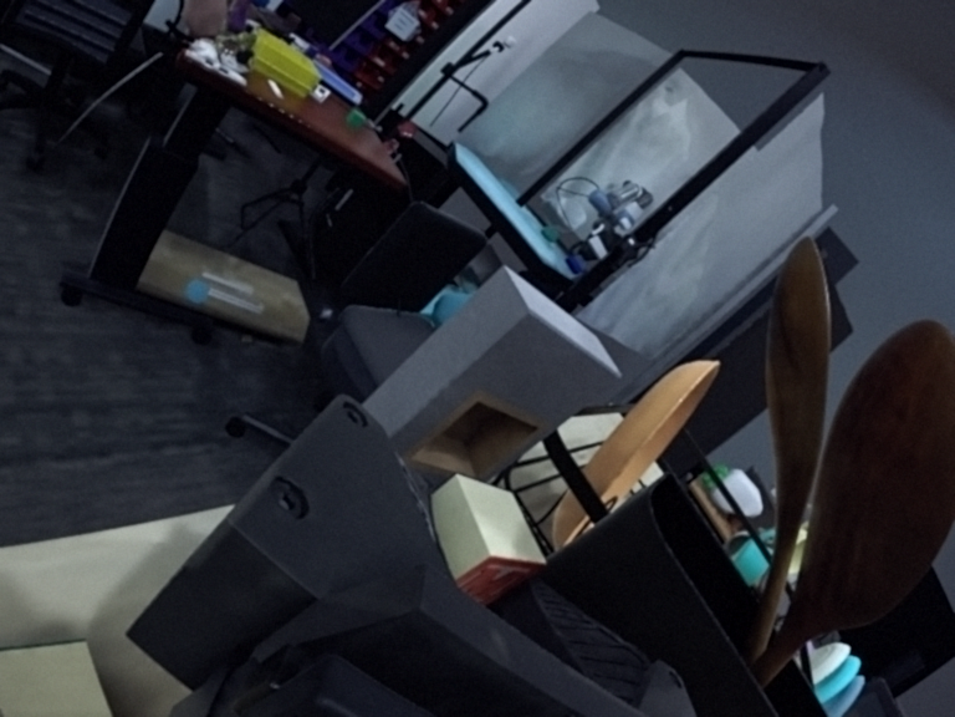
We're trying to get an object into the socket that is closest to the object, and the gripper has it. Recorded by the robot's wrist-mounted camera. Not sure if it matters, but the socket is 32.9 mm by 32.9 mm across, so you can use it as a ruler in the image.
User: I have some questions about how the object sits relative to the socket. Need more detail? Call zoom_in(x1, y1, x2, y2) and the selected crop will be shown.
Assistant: zoom_in(290, 310, 670, 690)
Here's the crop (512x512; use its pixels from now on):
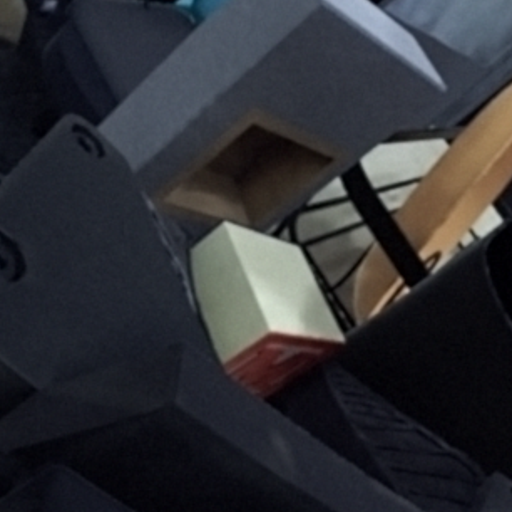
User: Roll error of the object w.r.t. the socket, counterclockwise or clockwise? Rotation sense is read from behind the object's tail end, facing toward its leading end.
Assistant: clockwise
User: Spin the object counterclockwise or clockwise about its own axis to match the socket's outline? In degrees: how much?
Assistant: 3.6° counterclockwise
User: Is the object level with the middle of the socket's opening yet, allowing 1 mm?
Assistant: no
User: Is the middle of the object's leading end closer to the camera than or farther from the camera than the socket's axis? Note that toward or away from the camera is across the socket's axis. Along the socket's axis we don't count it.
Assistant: farther
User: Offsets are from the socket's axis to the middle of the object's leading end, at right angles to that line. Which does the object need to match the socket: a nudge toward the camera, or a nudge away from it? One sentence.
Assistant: It needs a nudge toward the camera.
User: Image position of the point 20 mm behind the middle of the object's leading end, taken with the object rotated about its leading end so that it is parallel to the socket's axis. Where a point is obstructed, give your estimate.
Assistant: x=244, y=338
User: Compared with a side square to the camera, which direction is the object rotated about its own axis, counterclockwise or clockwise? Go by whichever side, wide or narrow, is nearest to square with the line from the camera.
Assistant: counterclockwise
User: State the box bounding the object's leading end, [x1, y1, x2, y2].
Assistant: [140, 217, 297, 304]
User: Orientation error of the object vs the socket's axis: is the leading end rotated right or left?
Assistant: left
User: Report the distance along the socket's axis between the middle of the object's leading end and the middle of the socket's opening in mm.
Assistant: 18 mm
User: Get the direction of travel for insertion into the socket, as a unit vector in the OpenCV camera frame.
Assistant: [-0.29, -0.69, 0.66]
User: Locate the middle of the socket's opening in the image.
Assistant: x=251, y=180
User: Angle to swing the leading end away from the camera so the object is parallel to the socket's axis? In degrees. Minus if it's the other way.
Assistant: -3.0
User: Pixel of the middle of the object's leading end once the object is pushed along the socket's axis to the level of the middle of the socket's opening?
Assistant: x=203, y=207
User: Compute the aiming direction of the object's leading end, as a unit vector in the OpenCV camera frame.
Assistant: [-0.35, -0.63, 0.69]
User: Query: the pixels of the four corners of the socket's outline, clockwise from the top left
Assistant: x=162, y=200, x=253, y=122, x=335, y=159, x=249, y=225
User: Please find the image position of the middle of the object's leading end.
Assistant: x=221, y=265
